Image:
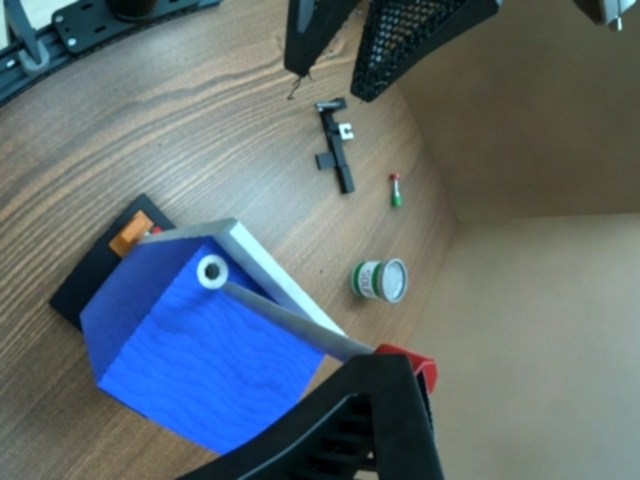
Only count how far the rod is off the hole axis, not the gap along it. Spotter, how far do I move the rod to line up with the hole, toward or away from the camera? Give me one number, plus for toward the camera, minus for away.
+5 mm

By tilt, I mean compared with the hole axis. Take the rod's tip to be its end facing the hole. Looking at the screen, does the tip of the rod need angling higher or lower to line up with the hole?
Lower

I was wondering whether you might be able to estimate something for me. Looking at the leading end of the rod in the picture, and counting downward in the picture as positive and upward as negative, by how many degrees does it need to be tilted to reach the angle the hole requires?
+8°

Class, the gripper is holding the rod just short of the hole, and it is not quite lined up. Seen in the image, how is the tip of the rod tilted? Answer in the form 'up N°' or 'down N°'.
up 8°

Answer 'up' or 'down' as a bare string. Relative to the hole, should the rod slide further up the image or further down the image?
up

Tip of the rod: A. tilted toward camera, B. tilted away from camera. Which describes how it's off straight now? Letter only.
B

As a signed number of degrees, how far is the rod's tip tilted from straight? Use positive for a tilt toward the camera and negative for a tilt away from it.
-4°

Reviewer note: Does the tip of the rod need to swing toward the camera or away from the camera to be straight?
The tip needs to swing 4° toward the camera.
